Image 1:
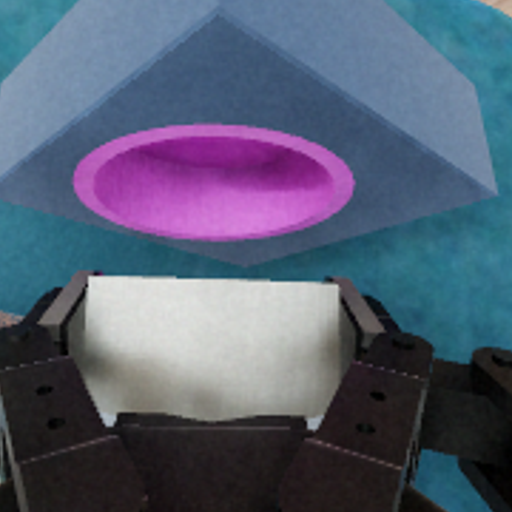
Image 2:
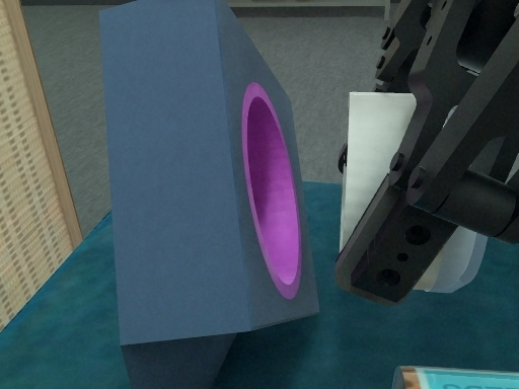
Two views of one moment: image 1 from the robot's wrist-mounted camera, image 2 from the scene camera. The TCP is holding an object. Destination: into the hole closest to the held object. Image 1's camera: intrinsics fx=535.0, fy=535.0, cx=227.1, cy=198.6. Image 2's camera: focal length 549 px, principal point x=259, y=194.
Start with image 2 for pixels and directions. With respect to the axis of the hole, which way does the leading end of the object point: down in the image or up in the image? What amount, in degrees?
Up, 13 degrees

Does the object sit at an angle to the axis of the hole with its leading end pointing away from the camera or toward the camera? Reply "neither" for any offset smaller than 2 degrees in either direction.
Toward

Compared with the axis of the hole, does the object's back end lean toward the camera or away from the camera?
Away

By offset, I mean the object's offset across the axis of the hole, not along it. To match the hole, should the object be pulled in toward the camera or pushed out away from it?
Pulled in

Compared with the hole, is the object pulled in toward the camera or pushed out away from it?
Pushed out
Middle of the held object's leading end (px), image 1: x=214, y=281
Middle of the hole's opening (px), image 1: x=214, y=196
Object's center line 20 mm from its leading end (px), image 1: x=211, y=359
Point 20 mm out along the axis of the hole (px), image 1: x=213, y=266
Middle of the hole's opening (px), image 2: x=276, y=190
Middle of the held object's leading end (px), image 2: x=343, y=188
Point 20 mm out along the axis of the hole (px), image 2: x=332, y=180
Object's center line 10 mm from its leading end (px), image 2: x=373, y=189
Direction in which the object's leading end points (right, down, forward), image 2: [-0.99, -0.05, 0.13]
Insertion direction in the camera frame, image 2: [-0.96, 0.16, 0.24]
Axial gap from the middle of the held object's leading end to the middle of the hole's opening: 22.9 mm
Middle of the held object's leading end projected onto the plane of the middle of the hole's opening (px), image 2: x=279, y=199
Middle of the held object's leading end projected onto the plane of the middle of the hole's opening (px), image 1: x=215, y=201

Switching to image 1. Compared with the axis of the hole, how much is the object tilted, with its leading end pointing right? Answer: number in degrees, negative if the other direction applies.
1

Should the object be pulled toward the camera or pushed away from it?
pulled

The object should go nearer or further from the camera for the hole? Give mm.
Nearer, 4.1 mm.
